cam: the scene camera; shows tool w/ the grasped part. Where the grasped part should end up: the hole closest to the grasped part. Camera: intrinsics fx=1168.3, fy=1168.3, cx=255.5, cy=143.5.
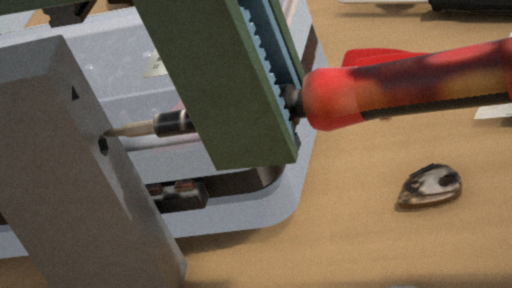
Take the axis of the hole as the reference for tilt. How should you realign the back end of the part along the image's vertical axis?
Tilt it up
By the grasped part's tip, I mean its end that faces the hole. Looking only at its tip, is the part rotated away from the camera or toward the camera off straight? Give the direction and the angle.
Away from the camera, 5.1°
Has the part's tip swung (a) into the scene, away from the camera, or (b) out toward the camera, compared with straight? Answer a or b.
a
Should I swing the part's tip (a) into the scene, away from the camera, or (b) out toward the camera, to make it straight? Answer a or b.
b
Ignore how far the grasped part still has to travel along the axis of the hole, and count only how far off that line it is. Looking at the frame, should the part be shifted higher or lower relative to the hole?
Lower
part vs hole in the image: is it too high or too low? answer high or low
high
